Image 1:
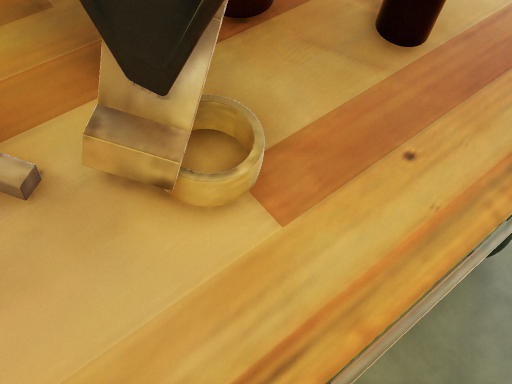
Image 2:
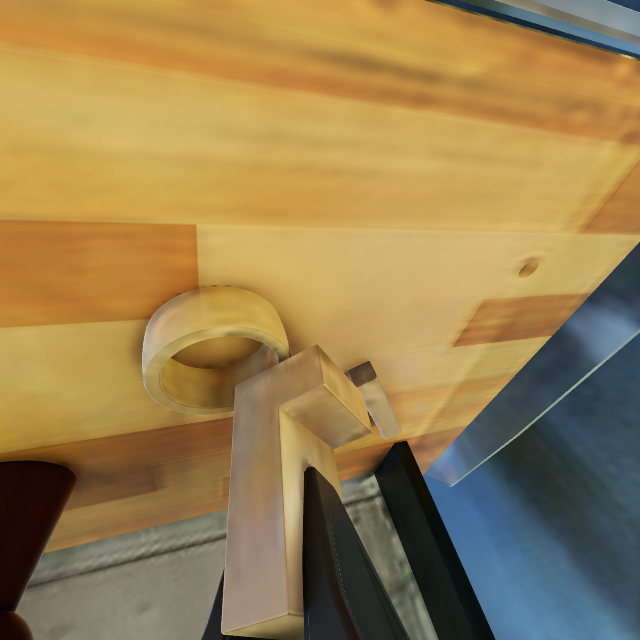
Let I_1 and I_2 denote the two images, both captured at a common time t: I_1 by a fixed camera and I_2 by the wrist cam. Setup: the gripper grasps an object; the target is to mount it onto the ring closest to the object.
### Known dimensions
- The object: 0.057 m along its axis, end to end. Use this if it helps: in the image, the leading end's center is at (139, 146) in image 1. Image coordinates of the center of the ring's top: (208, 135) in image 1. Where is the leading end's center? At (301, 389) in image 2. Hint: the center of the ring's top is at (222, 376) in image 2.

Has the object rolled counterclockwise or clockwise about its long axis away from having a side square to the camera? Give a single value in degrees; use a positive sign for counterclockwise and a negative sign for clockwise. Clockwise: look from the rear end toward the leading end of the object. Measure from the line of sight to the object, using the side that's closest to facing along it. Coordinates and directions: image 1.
-8
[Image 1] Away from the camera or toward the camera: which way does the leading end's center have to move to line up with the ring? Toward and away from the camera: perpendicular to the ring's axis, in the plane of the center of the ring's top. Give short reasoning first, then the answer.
Image 1: leading end at (139, 146), ring at (208, 135)
Image 2: leading end at (301, 389), ring at (222, 376)
Let g be the gap along the axis, d the offset away from image 1's camera, and s the offset to the right in image 1
s ≈ -23.6 mm
In image 1 it looks -5.3 mm out along the axis: 0.64 g + 0.77 d + 0.08 s = -5.3
In image 2 it looks 23.1 mm across the axis (right is positive): -0.63 d - 0.78 s = 23.1
Solving: g = 3.6 mm, d = -7.4 mm
Final answer: Away
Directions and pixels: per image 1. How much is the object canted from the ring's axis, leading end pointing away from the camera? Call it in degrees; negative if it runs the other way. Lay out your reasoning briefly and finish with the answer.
Leading end at (139, 146)
20 mm back along its center line: (146, 104)
If it were straight, that would be at (134, 105)
The difference has a component of 2.3 px away from the camera
At about 2.45 px/mm, that's 2.3 / 2.45 = 0.9 mm
Its rear end leans asin(0.9 / 20) = 3° that way, so its leading end points toward the camera
Final answer: -3
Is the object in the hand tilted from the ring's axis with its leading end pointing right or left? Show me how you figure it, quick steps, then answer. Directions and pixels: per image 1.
Leading end at (139, 146)
20 mm back along its center line: (146, 104)
If it were straight, that would be at (134, 105)
The difference has a component of 12.4 px right
At about 3.37 px/mm, that's 12.4 / 3.37 = 3.7 mm
Its rear end leans asin(3.7 / 20) = 11° that way, so its leading end points left
Final answer: Left
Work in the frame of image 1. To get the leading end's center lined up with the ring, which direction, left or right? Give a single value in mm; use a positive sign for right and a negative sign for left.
23.6
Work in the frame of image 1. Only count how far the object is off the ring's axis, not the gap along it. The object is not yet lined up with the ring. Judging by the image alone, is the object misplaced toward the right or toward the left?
Toward the left
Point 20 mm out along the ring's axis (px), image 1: (210, 95)
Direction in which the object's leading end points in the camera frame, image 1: [-0.29, 0.58, 0.76]
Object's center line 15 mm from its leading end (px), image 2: (306, 431)
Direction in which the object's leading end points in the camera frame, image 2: [-0.13, -0.66, 0.74]
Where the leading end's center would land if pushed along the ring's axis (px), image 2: (298, 379)
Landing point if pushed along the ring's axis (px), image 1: (140, 153)
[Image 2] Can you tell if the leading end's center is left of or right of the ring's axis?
Right
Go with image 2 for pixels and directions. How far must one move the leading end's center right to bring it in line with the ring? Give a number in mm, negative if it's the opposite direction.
-21.8
